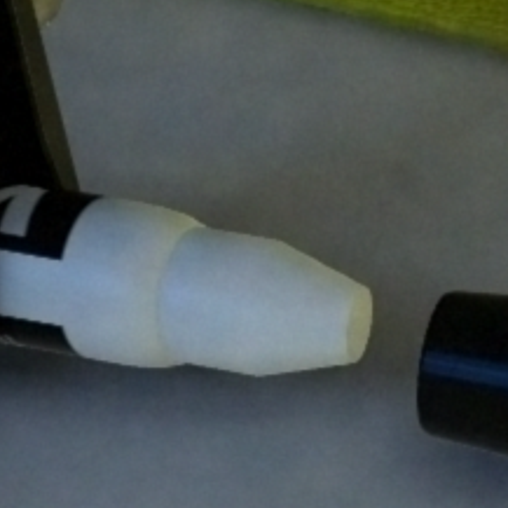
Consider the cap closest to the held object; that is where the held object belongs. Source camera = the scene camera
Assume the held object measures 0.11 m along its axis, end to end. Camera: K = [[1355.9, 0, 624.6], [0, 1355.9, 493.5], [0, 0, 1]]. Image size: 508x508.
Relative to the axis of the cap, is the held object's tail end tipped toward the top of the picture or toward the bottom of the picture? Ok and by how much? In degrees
Up, 1 deg

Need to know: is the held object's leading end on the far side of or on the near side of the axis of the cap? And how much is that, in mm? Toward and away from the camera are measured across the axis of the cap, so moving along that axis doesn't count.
0 mm

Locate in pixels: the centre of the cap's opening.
(441, 363)

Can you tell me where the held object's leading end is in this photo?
(359, 325)

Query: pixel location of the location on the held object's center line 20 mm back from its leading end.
(178, 292)

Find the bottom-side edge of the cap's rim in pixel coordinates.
(430, 433)

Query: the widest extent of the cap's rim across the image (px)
141 px

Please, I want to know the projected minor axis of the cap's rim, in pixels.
36 px

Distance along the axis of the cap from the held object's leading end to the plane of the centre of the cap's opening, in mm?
9 mm

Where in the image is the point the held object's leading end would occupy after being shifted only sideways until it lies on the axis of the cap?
(355, 348)

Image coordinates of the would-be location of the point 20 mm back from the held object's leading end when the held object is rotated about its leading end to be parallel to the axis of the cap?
(179, 294)

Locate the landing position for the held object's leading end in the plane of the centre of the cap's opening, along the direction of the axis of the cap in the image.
(446, 339)

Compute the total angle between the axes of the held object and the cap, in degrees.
1 deg
